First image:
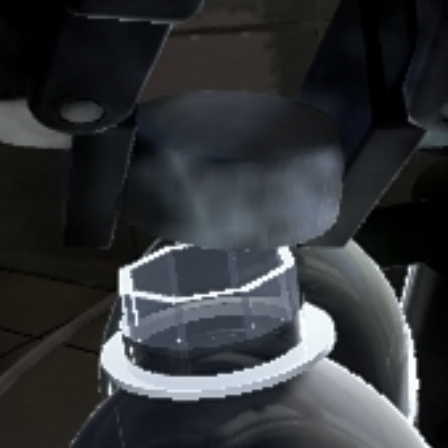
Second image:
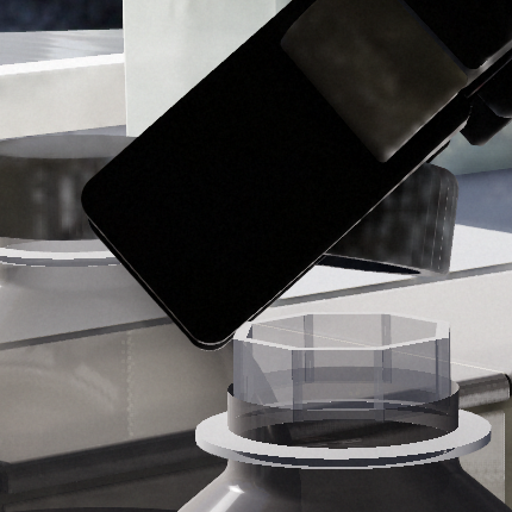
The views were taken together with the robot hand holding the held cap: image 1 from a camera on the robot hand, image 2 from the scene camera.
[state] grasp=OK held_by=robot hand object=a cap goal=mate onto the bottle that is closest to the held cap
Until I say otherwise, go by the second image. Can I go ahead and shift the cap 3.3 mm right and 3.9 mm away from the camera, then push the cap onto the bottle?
Not yet. That move goes the wrong way. Swing the cap's back end 8.0° left and 12.1° towards the camera, pivoting on its lower end. Move the cap 3.3 mm right and 3.9 mm towards the camera. Then guide it straight on.
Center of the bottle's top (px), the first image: (203, 266)
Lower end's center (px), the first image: (223, 204)
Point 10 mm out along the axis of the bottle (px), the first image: (193, 195)
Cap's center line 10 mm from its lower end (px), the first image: (231, 132)
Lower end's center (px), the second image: (311, 258)
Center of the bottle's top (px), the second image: (342, 329)
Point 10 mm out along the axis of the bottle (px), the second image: (341, 237)
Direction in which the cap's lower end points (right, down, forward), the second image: [-0.13, 0.99, -0.04]
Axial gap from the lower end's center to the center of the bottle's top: 7.1 mm
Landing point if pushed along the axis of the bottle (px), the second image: (312, 323)
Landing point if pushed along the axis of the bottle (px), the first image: (229, 254)
